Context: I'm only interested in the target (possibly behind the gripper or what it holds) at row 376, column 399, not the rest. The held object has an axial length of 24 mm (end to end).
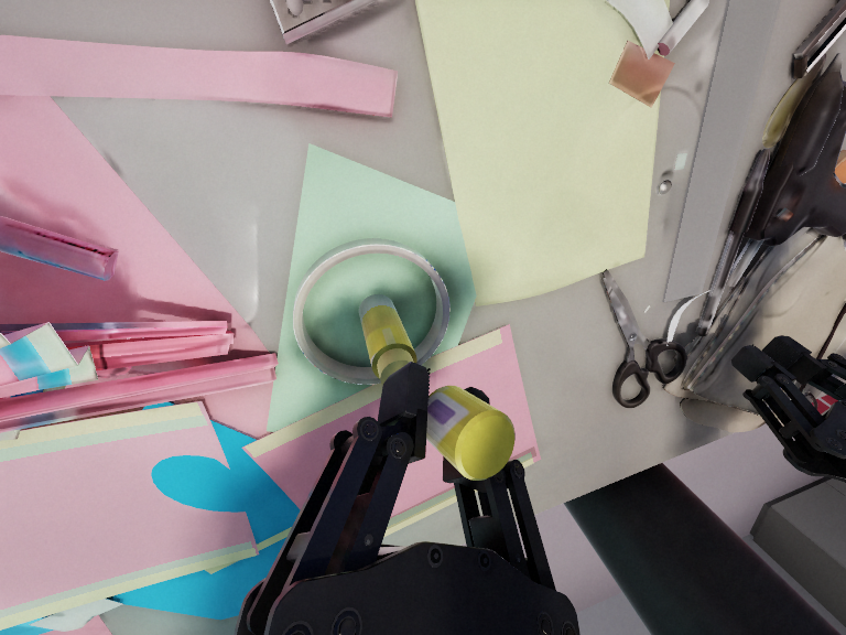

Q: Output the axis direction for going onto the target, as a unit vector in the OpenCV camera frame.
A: [-0.26, -0.45, 0.85]
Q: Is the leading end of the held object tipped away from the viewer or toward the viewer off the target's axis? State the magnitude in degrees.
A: Away, 13.6°
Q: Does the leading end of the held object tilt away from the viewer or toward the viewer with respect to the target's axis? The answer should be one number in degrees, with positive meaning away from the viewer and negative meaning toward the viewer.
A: 13.6
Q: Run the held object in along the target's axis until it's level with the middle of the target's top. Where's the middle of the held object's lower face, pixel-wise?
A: x=420, y=358
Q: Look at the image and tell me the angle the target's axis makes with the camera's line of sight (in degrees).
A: 38.3°
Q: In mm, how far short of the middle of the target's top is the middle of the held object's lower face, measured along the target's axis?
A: 35 mm
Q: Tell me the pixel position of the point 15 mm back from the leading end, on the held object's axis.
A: x=470, y=433
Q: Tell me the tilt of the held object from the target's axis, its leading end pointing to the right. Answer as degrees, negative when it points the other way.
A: -16.3
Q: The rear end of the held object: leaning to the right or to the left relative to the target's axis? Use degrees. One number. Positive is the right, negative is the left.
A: 16.3
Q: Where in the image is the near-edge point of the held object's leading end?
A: x=434, y=390
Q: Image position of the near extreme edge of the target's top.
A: x=393, y=361
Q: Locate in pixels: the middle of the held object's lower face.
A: x=446, y=414
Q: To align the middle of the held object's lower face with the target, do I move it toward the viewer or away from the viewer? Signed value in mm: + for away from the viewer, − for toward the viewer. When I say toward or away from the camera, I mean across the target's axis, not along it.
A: 5
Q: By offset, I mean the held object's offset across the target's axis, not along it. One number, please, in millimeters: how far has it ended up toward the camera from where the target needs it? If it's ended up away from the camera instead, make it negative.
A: +5 mm
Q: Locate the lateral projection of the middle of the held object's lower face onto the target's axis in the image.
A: x=419, y=436
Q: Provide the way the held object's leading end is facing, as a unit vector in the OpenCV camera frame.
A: [-0.44, -0.14, 0.89]
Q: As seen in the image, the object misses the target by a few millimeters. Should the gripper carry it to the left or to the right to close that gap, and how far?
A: To the left, 11 mm
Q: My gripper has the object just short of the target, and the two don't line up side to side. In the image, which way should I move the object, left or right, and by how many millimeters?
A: Left, 11 mm
